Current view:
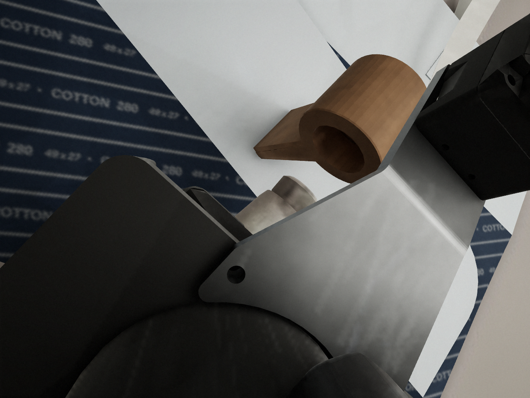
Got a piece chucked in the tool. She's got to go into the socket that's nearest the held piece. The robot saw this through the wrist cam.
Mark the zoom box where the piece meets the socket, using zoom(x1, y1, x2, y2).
zoom(270, 130, 410, 270)
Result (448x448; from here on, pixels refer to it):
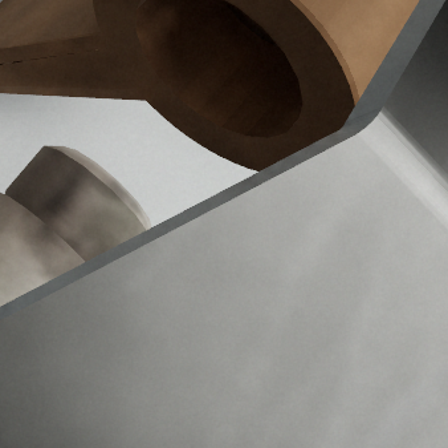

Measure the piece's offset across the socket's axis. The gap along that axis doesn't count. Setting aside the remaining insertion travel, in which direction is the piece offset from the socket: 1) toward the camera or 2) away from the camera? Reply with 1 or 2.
2

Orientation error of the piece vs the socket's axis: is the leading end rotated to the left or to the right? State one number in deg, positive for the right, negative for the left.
1

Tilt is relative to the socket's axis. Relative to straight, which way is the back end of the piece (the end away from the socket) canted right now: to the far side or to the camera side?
Far side

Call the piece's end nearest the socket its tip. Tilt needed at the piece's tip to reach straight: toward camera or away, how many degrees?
Away, 10°
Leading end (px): [105, 189]
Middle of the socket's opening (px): [215, 64]
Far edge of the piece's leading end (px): [94, 201]
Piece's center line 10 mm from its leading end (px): [60, 238]
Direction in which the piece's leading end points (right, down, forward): [0.68, -0.72, 0.14]
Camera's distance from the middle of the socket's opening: 15.6 cm
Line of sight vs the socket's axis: 58 degrees
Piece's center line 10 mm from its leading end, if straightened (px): [63, 236]
